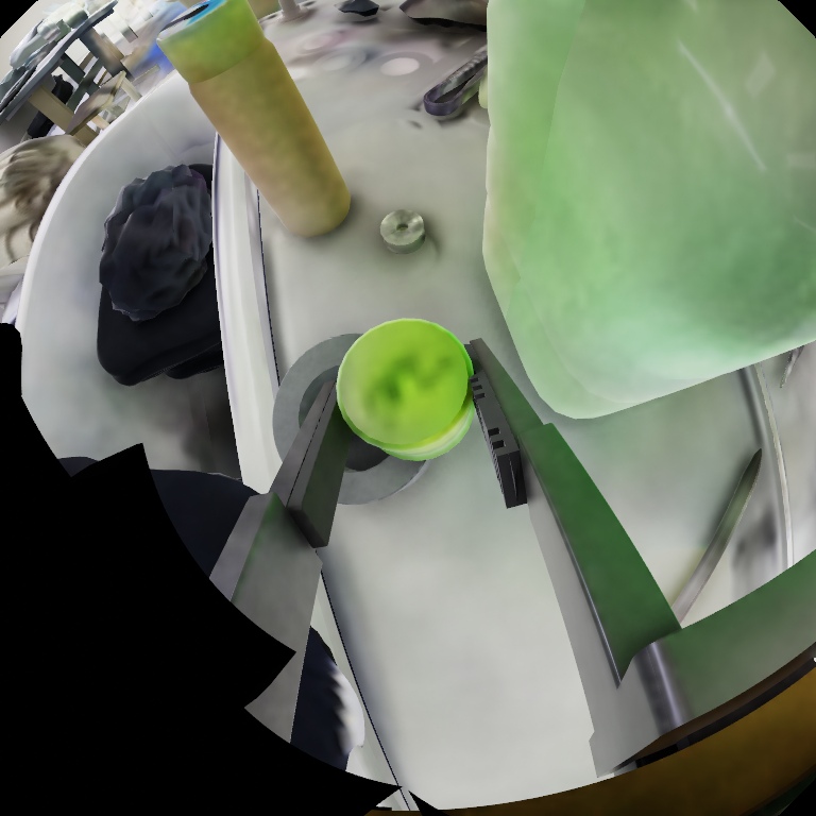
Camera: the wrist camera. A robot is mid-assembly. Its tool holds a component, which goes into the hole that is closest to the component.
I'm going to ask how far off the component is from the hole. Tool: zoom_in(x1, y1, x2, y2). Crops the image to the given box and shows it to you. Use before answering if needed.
zoom_in(260, 200, 680, 620)
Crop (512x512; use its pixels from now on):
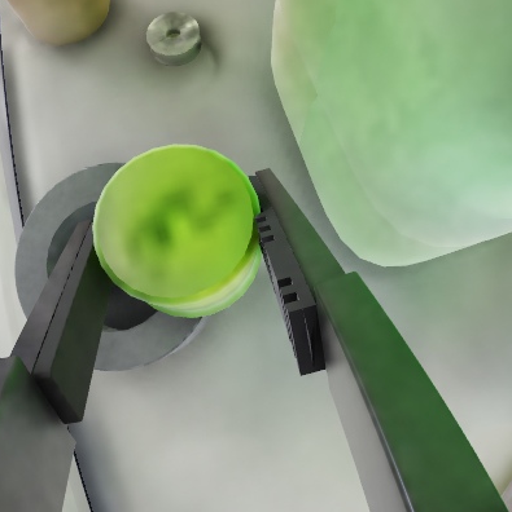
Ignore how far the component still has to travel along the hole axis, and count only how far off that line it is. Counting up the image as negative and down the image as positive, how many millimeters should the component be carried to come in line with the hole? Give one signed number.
+3.7 mm
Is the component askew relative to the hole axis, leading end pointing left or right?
right
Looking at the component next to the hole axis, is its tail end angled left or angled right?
left
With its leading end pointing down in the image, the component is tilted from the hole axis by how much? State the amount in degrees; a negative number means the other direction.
3
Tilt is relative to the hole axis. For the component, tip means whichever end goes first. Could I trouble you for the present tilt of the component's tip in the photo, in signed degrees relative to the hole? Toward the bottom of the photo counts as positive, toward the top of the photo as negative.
+3°
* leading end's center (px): [191, 247]
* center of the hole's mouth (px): [108, 264]
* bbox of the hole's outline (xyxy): [46, 198, 176, 332]
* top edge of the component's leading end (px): [191, 179]
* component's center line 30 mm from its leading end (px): [165, 217]
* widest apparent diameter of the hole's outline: 134 px
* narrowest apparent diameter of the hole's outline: 129 px
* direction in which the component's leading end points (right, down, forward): [0.19, 0.19, 0.96]
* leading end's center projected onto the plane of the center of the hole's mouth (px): [192, 249]
